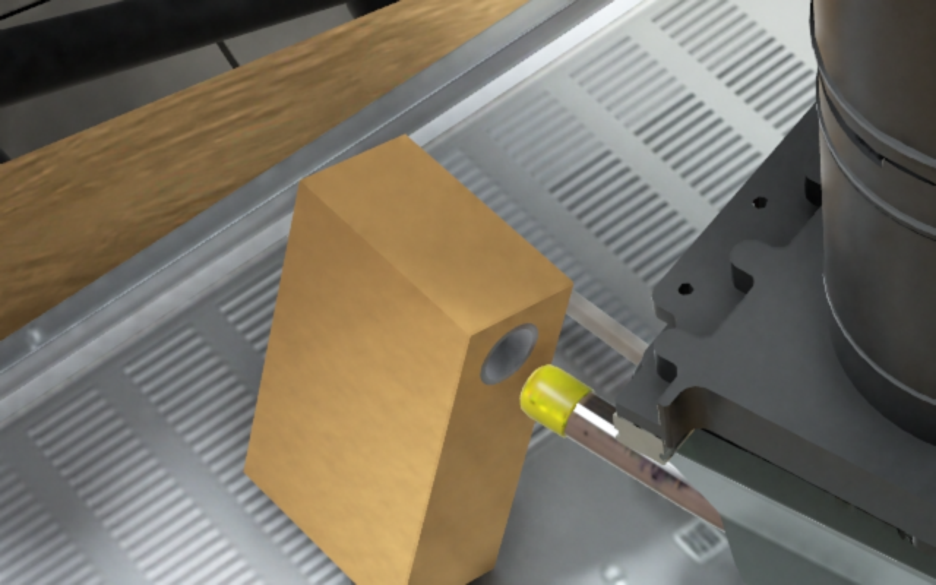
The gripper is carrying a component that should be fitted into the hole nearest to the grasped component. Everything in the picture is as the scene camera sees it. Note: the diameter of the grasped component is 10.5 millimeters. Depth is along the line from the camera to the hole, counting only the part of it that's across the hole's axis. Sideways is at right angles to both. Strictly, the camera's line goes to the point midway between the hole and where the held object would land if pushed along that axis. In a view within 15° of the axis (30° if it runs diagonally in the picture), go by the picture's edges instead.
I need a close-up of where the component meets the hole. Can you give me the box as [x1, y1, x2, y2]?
[350, 230, 700, 580]
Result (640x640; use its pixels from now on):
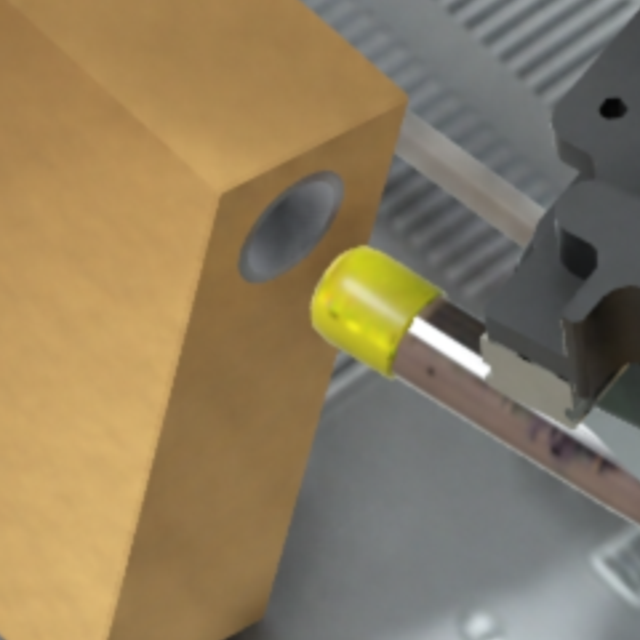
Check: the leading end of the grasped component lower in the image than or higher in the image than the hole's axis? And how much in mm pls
Lower, 1.3 mm
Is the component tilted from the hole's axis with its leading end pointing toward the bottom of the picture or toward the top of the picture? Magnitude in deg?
Down, 10°
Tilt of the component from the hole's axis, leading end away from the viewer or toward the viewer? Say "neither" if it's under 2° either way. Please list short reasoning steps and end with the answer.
If it were straight, the component would be seen about 64° from end-on
It's seen about 71° from end-on
Its tail end leans 71 - 64 = 7° away from the viewer, so its leading end points toward the viewer
So: Toward
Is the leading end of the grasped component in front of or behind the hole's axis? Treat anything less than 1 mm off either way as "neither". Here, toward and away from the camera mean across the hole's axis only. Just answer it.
In front
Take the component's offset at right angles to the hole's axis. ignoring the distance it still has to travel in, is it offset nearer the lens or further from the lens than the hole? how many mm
nearer the lens, 3.2 mm
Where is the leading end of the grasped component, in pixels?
(332, 282)
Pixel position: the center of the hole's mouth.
(291, 227)
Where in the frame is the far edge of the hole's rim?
(310, 244)
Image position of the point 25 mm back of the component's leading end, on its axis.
(537, 409)
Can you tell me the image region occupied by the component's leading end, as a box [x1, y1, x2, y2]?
[302, 239, 361, 325]
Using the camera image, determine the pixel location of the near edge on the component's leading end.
(320, 270)
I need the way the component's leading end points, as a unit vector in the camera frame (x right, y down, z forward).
[-0.80, -0.49, 0.35]
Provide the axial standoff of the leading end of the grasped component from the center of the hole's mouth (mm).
9.1 mm
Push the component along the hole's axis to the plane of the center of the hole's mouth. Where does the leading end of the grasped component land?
(272, 227)
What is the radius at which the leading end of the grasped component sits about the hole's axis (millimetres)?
3.4 mm
